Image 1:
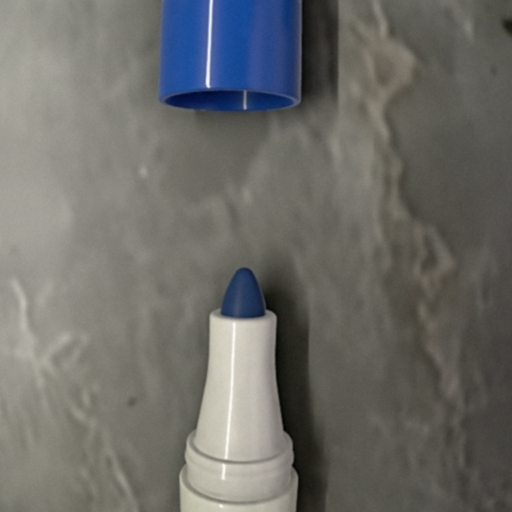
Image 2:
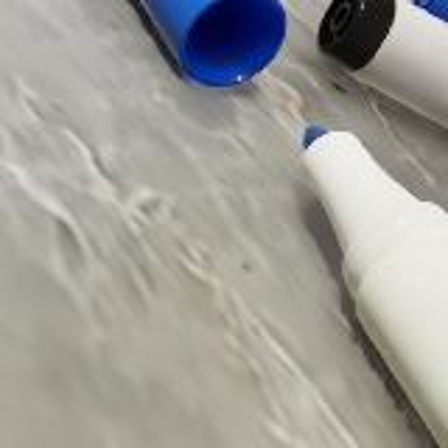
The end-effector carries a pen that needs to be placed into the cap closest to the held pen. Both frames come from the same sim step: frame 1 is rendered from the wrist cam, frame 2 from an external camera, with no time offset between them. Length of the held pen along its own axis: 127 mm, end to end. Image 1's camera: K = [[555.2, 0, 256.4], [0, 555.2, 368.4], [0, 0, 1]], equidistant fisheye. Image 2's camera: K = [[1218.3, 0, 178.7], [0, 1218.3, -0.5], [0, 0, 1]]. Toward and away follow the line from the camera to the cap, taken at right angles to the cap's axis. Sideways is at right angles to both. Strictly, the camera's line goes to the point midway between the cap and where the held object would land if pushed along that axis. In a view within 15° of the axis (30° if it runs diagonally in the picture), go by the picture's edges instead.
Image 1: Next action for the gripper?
It's lined up and straight, so guide it straight in.
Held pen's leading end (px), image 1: (244, 267)
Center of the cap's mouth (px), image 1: (229, 101)
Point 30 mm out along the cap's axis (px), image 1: (226, 387)
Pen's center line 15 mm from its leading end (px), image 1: (240, 404)
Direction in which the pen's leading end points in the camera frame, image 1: [0.04, -0.95, -0.31]
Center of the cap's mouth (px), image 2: (234, 39)
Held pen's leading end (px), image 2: (309, 128)
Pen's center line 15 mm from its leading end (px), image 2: (374, 219)
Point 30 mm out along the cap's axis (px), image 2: (355, 203)
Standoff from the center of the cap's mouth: 16.9 mm
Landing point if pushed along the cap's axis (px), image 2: (245, 43)
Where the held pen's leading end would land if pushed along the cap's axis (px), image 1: (247, 101)
